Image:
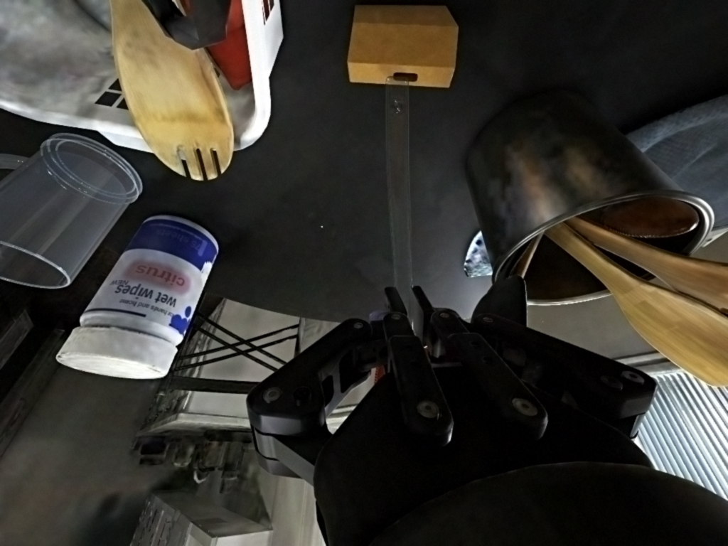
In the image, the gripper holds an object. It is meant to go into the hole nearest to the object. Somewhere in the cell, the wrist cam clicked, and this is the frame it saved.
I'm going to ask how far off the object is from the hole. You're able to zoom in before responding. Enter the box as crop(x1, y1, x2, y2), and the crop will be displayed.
crop(320, 30, 430, 140)
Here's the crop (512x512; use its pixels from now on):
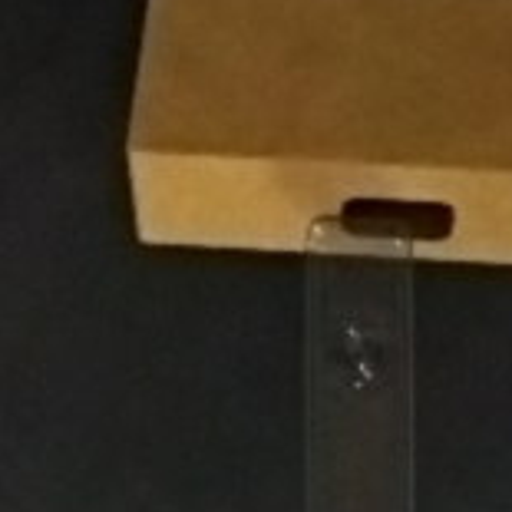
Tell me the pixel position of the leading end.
(359, 227)
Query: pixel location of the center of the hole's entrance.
(397, 219)
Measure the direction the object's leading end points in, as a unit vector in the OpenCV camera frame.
[-0.01, -0.99, 0.10]
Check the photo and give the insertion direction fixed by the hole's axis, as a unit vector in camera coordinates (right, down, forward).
[0.12, -0.98, 0.14]
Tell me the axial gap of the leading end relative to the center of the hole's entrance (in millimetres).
1.5 mm
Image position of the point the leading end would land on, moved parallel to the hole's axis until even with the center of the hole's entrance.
(360, 218)
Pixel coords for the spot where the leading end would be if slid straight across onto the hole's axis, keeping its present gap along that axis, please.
(396, 228)
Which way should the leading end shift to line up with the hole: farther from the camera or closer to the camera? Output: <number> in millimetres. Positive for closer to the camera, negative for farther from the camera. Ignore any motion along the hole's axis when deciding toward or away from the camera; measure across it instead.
+0.2
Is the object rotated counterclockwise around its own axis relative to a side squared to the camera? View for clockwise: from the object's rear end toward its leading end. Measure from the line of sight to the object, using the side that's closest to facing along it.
no
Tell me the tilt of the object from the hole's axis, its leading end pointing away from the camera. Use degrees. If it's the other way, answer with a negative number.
-3
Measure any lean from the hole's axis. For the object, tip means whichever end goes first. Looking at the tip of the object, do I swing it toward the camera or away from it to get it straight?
Away
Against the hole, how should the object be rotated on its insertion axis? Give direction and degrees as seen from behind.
Anticlockwise 7°
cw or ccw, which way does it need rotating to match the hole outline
ccw
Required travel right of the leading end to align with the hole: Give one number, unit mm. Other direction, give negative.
+5.4
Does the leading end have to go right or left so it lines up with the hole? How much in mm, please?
right, 5.4 mm
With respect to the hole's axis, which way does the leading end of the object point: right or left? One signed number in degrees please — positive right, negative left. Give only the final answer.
-7
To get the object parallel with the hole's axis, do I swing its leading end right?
yes
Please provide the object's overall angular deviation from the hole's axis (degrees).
8 deg
